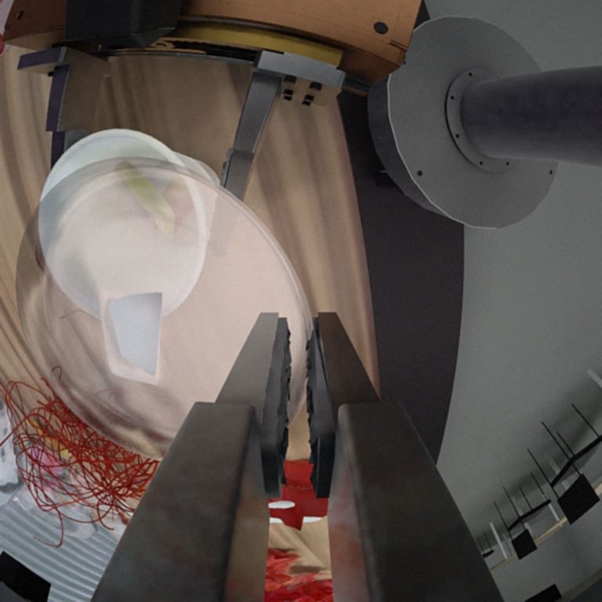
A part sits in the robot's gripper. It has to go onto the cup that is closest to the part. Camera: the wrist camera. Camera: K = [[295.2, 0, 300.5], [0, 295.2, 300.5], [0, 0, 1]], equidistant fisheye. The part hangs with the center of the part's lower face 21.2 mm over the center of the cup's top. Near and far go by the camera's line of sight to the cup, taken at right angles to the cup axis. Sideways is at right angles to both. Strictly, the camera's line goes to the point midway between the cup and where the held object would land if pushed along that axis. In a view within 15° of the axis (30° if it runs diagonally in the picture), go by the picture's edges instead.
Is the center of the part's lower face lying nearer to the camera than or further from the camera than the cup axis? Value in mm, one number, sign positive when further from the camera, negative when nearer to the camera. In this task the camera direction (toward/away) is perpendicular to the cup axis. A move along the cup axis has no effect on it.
-4.9
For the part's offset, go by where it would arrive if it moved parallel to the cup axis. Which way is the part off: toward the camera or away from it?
Toward the camera, 4.9 mm.
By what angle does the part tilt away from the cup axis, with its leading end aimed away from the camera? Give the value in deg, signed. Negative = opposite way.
-1
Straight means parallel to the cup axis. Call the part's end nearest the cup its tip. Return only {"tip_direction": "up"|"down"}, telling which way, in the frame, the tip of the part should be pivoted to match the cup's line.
{"tip_direction": "up"}
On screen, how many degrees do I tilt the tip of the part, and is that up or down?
6°, up
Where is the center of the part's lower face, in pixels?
(149, 329)
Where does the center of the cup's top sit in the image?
(108, 235)
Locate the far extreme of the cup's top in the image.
(59, 289)
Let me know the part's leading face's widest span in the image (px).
287 px
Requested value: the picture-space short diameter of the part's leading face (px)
237 px
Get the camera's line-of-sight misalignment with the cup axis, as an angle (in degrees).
34°
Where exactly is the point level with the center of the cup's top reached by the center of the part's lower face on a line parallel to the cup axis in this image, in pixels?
(171, 297)
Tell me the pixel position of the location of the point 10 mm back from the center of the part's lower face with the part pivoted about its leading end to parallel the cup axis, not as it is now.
(136, 350)
